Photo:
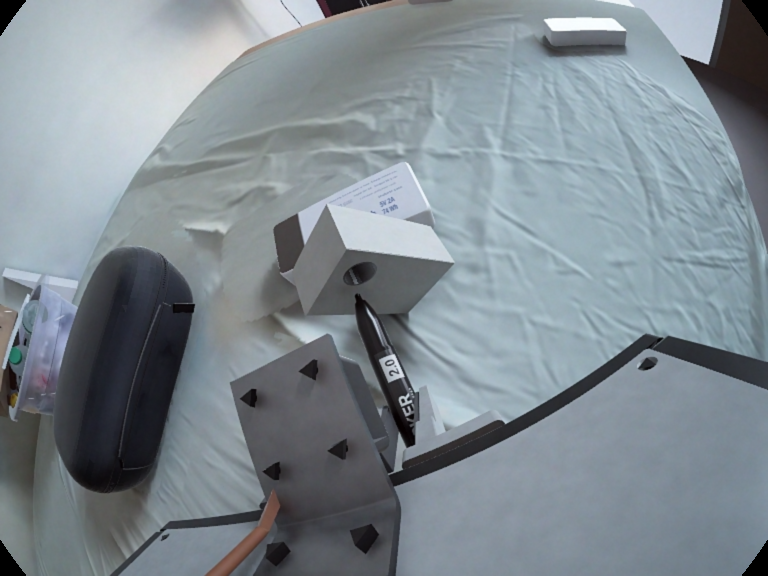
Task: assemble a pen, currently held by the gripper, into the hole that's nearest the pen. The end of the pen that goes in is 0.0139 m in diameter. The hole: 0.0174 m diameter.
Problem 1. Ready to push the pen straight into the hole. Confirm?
Not yet. Swing the pen's rear end 3 deg toward the viewer, pivoting on its leading end. Shift the pen 6.3 mm to the right and 11.7 mm toward the viewer. Then guide it straight in.
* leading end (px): (356, 293)
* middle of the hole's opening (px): (360, 274)
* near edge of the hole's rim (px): (356, 265)
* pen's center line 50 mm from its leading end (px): (390, 373)
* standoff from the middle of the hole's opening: 3.0 mm
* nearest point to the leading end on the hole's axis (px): (362, 278)
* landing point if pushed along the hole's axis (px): (354, 289)
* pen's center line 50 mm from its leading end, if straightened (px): (390, 371)
